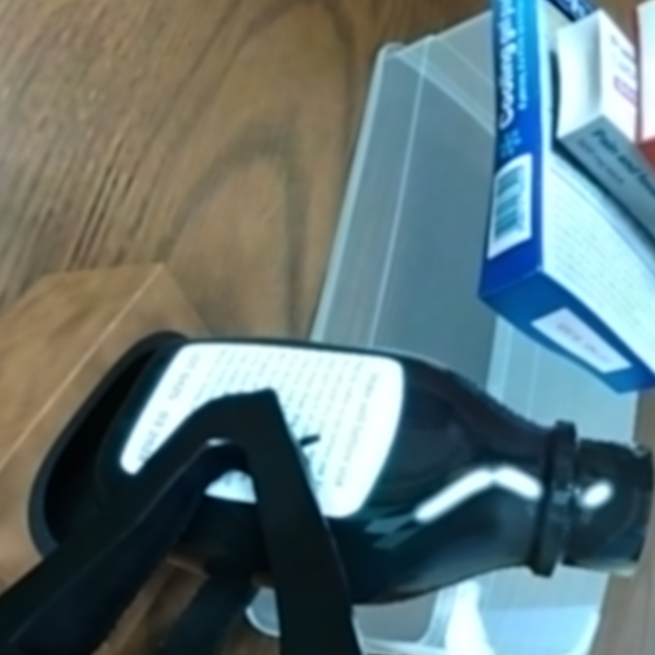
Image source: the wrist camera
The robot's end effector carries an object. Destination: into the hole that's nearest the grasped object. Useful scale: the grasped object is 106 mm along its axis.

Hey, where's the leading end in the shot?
(148, 435)

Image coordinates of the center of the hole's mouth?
(133, 454)

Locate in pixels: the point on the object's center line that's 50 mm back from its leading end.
(358, 470)

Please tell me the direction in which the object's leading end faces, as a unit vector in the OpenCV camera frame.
[-0.85, -0.10, 0.51]

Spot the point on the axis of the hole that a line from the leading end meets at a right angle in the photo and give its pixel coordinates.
(150, 458)

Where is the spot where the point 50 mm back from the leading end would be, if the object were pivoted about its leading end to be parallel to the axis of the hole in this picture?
(331, 470)

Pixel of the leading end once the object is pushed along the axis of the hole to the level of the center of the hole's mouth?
(131, 432)

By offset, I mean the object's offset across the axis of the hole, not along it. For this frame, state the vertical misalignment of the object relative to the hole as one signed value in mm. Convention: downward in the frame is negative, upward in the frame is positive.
+5.1 mm

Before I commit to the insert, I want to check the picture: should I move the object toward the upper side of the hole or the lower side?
Move it toward the lower side in the picture.

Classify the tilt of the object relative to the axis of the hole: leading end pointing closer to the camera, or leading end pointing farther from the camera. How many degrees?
closer, 15°

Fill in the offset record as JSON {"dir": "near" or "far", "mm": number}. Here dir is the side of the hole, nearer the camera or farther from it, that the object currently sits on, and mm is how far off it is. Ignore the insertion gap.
{"dir": "near", "mm": 2.1}

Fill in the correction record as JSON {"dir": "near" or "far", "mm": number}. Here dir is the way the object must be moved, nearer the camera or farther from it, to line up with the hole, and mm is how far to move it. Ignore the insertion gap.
{"dir": "far", "mm": 2.1}
